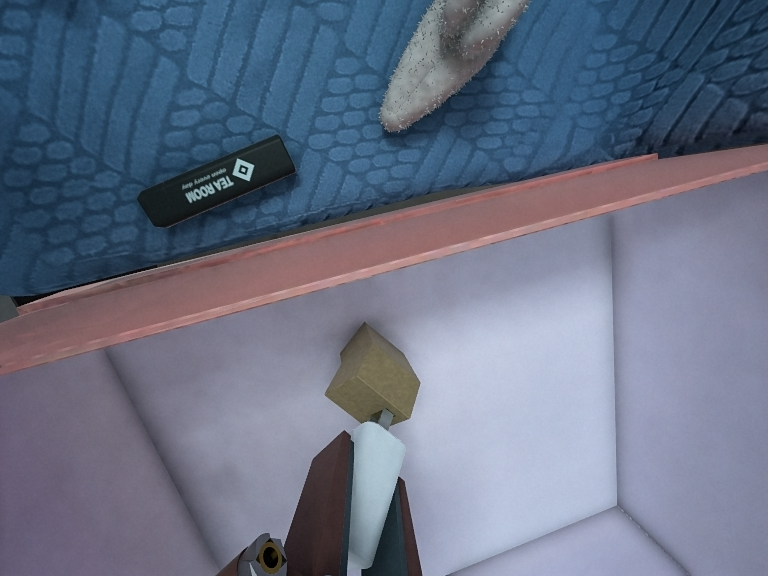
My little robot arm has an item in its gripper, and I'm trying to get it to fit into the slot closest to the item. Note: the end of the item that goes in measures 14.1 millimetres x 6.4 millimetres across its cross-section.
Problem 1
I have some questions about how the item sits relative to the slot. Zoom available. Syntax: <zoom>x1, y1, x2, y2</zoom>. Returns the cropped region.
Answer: <zoom>290, 360, 440, 510</zoom>
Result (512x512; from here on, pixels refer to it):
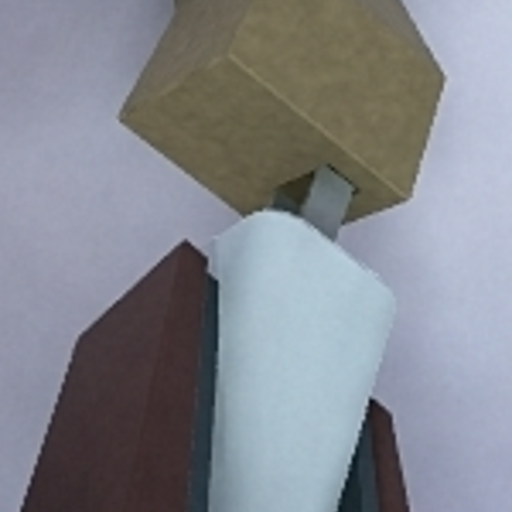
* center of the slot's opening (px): (316, 189)
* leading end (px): (313, 189)
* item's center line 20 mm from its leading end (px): (266, 310)
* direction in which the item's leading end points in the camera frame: [0.33, -0.53, 0.78]
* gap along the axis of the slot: 1.3 mm
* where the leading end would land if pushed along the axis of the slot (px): (316, 182)
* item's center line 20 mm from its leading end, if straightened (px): (267, 314)
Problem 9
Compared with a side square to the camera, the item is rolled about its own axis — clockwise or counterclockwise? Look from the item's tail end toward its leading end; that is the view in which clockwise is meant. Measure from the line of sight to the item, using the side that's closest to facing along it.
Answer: clockwise
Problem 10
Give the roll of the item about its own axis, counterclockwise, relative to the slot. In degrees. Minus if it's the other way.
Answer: 5
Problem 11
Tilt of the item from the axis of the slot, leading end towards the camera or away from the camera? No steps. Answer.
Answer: away
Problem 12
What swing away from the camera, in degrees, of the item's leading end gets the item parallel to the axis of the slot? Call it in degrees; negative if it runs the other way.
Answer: -3
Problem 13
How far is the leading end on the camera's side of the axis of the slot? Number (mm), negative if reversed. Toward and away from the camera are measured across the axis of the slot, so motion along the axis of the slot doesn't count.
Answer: 1.9
